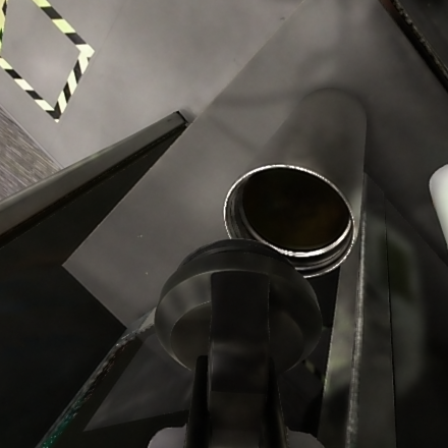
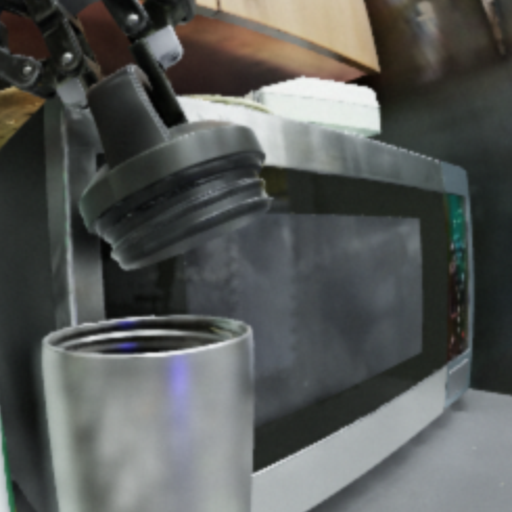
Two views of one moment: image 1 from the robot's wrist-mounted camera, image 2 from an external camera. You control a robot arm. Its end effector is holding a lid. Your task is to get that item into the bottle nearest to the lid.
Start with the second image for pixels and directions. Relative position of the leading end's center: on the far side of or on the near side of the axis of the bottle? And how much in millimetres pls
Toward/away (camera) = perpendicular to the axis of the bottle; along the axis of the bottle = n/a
Far side, 16.5 mm

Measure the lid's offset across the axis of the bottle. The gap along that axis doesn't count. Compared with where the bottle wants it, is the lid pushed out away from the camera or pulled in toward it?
Pushed out

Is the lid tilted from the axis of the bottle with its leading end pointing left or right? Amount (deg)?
Right, 19 deg

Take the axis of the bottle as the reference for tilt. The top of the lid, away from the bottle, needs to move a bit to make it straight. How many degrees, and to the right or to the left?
19° to the right

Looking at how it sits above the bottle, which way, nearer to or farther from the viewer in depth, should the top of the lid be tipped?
Toward the viewer

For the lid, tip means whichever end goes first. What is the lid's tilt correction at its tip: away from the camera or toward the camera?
The tip needs 4° away from the camera.
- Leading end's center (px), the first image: (237,284)
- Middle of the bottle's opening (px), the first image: (284,226)
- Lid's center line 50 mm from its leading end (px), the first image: (235,376)
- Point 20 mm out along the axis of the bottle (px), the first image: (275,247)
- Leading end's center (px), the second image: (198,241)
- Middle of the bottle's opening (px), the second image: (147,332)
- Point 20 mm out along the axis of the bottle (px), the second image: (143,275)
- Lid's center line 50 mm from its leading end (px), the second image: (148,127)
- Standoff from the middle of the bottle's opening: 31.0 mm
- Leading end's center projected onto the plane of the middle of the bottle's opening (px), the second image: (202,321)
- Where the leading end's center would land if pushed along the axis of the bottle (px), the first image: (254,249)

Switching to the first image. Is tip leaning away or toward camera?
away

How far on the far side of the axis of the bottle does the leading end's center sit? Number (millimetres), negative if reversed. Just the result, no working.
24.5

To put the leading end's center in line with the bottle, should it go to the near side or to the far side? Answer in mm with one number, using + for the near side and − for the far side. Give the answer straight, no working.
24.5

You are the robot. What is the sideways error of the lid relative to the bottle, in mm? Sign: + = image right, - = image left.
-9.9 mm

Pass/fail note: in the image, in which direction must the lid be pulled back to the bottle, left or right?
Right
